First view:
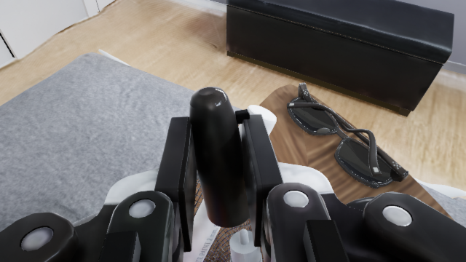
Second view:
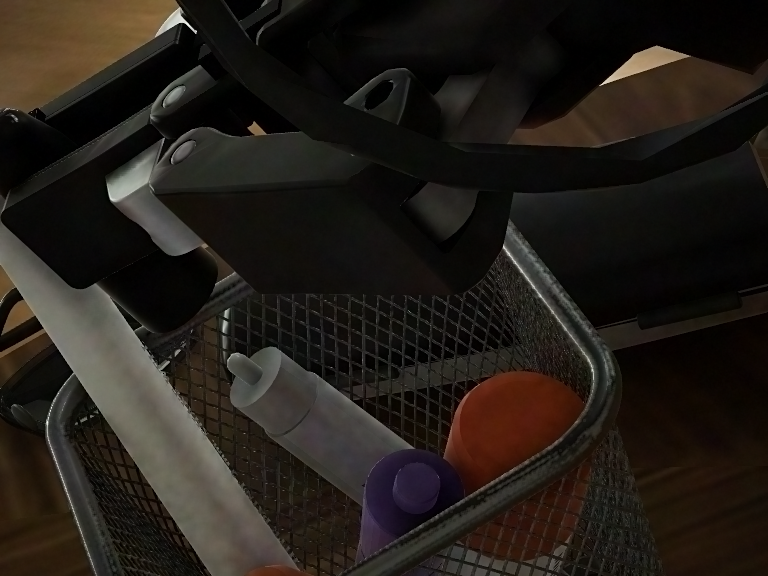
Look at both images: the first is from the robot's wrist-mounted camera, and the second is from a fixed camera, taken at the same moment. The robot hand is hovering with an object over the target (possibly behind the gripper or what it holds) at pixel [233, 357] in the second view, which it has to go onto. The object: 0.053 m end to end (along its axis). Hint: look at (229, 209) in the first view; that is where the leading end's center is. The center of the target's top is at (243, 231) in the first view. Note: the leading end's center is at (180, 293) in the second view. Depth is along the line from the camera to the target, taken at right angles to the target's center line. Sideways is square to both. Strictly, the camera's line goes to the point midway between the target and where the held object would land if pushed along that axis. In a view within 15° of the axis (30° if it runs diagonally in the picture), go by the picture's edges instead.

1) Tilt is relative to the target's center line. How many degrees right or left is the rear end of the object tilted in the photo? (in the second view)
14.2° left.
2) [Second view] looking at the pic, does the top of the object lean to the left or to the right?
left
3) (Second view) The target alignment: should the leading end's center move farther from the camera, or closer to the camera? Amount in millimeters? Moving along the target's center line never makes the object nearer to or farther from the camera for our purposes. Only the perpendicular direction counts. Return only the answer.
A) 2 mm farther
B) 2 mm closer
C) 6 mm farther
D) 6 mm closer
C
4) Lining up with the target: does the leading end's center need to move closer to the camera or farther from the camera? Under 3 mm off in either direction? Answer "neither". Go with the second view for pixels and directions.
Farther
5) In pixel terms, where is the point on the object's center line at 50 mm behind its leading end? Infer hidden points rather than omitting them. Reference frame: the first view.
(208, 98)
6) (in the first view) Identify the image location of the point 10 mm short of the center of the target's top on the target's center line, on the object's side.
(243, 221)
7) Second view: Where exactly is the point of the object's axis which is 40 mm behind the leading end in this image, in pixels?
(36, 168)
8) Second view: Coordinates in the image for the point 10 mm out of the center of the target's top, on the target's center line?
(211, 322)
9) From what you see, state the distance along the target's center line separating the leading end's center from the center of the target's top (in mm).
23 mm
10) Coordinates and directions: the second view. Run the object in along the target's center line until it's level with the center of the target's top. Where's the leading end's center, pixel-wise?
(233, 377)
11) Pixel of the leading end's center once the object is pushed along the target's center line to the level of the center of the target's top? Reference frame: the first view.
(231, 235)
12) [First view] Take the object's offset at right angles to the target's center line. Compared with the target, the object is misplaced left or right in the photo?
Left
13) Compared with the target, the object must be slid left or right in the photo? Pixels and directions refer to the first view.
Right
